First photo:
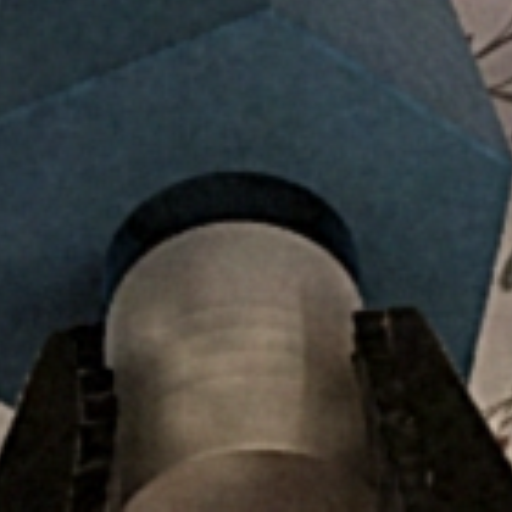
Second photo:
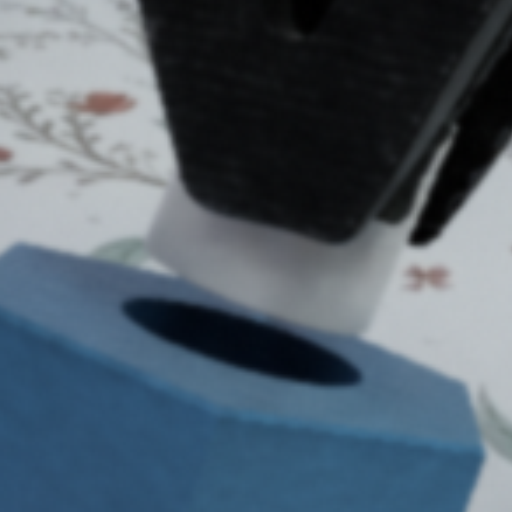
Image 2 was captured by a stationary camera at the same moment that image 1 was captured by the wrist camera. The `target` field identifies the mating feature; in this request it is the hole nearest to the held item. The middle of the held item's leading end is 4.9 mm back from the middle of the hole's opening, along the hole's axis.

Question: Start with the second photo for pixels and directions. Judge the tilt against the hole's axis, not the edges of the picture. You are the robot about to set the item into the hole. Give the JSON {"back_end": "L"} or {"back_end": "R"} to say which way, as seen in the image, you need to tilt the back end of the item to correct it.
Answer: {"back_end": "L"}
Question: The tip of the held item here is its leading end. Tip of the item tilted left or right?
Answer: Left
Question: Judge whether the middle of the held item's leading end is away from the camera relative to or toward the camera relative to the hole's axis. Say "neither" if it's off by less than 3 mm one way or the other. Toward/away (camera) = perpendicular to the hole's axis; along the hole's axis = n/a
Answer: neither
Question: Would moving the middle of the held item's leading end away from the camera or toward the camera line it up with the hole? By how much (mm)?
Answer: toward, 0.2 mm
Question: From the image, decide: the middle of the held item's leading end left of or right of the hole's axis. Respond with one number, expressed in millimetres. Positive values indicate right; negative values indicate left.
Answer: -0.4
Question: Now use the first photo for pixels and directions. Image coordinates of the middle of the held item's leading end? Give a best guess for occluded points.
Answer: (235, 333)
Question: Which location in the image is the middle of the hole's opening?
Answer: (231, 279)
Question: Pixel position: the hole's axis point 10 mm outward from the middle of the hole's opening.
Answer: (240, 384)
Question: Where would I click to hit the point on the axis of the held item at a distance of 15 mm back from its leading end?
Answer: (248, 505)
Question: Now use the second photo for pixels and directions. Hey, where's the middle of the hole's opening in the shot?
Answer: (245, 341)
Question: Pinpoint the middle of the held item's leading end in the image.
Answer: (259, 288)
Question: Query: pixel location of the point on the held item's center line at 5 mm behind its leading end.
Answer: (281, 236)
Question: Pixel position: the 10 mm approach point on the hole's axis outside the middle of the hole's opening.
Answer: (282, 236)
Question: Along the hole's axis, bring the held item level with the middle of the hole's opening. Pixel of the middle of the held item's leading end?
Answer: (241, 340)
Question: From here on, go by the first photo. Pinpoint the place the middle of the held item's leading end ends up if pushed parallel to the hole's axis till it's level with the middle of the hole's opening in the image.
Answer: (231, 283)
